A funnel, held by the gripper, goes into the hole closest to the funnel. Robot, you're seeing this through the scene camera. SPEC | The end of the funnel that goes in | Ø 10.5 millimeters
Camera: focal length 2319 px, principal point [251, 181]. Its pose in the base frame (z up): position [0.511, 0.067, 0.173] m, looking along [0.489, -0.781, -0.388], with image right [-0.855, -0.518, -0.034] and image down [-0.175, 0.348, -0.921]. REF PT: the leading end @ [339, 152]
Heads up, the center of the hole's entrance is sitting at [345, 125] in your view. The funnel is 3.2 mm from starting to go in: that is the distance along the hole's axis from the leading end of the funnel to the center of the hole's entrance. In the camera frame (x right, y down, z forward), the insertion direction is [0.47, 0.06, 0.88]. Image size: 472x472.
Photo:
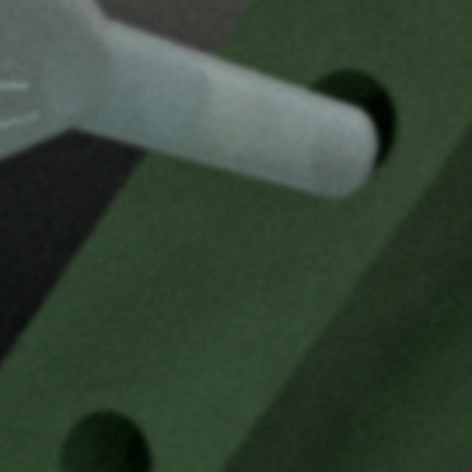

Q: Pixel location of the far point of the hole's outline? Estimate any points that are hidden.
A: [296, 116]

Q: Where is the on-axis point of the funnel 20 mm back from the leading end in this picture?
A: [216, 113]

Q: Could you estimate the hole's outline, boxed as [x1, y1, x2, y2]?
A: [295, 69, 396, 181]

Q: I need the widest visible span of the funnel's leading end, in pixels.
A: 93

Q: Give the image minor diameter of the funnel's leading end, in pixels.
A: 70

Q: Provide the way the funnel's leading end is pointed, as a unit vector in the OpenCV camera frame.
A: [0.66, 0.19, 0.73]

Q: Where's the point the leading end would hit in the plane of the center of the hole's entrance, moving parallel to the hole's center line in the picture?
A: [352, 154]

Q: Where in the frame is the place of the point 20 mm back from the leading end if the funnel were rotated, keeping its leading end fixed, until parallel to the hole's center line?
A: [252, 137]

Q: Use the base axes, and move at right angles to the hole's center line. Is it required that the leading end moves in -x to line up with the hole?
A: No

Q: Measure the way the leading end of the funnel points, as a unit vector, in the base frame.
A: [-0.24, -0.84, -0.48]

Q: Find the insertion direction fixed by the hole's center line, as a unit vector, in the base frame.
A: [0.01, -0.91, -0.42]

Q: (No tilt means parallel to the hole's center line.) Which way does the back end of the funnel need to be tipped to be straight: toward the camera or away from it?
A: The back end needs to be tipped toward the camera.

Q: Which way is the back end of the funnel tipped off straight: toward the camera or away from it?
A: The back end is tipped away from the camera.

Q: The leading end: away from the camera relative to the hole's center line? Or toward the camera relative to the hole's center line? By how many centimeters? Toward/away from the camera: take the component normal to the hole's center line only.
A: 0.15 cm toward

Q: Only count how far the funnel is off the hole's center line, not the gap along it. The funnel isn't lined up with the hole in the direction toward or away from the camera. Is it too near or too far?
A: Too near

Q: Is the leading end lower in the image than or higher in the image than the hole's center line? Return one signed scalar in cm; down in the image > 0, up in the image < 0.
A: +0.30

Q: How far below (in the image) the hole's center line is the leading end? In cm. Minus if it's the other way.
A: +0.30

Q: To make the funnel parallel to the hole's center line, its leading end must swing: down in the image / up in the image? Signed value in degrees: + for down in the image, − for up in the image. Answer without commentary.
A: -5

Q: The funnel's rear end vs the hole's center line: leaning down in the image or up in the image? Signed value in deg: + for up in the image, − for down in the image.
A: +5

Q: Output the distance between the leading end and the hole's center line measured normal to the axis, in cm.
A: 0.34
